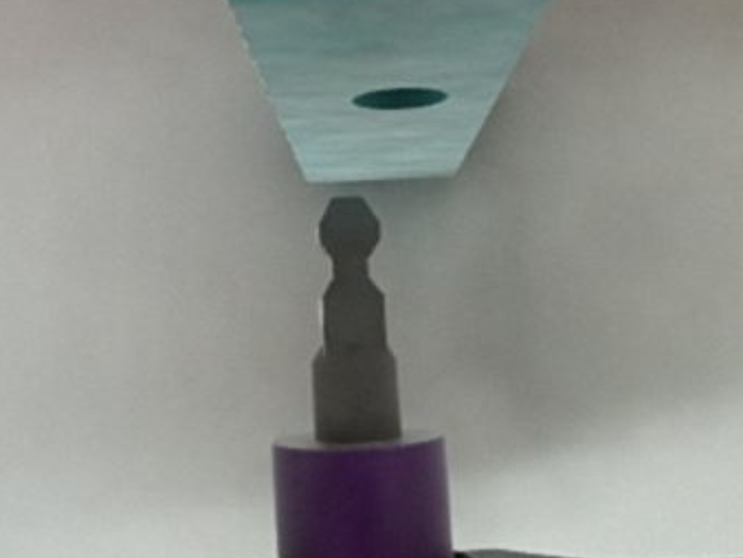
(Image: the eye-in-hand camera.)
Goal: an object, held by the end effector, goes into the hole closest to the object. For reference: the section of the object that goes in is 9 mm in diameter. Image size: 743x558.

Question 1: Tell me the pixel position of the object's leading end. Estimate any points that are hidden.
(345, 197)

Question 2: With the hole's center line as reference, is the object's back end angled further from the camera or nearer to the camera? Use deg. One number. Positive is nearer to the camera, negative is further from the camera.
0

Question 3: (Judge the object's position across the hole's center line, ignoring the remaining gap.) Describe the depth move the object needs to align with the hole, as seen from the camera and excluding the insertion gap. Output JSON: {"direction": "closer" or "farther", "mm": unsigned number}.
{"direction": "farther", "mm": 3.8}

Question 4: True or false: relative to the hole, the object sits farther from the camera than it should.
False

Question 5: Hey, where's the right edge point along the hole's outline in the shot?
(448, 97)

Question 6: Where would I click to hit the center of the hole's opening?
(400, 99)

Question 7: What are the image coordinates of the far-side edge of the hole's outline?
(399, 109)

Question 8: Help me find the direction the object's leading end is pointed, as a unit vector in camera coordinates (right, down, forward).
[-0.05, -0.97, 0.23]

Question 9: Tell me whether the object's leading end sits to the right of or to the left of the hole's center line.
Left

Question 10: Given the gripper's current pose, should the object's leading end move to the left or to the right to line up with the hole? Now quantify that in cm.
Right, 0.63 cm

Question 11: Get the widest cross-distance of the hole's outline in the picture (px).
97 px

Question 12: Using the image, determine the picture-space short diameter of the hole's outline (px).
22 px

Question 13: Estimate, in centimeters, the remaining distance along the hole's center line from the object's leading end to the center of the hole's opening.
1.11 cm

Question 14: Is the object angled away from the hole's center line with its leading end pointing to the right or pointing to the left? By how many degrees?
0 degrees

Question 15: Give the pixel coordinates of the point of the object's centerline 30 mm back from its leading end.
(361, 485)

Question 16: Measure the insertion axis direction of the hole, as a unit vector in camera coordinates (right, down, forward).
[-0.05, -0.97, 0.23]
